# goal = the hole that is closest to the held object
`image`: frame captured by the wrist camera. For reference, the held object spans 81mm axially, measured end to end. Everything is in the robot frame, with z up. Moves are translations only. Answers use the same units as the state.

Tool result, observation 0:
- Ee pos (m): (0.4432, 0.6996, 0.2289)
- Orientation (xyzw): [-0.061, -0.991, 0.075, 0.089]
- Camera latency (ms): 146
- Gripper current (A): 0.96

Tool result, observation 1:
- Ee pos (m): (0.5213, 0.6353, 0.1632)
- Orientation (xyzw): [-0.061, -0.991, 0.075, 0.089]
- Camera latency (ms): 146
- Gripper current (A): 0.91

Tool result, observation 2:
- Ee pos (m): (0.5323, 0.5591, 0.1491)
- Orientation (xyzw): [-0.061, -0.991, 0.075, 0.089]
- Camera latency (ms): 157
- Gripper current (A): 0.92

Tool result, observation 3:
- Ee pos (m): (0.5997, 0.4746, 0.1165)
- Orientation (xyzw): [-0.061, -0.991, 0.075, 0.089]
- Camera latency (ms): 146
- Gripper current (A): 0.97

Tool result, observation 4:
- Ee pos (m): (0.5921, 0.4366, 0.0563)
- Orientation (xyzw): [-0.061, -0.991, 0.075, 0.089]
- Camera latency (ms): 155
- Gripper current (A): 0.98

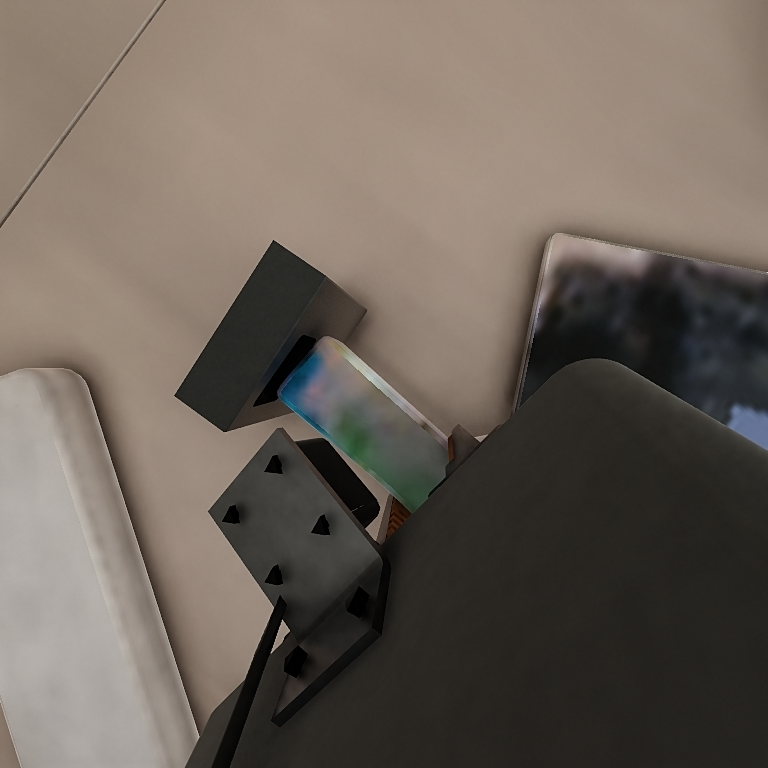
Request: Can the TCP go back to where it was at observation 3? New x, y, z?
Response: (0.5997, 0.4746, 0.1165)
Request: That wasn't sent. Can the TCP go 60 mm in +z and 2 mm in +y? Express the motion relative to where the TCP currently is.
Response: (0.0000, 0.0020, 0.0600)
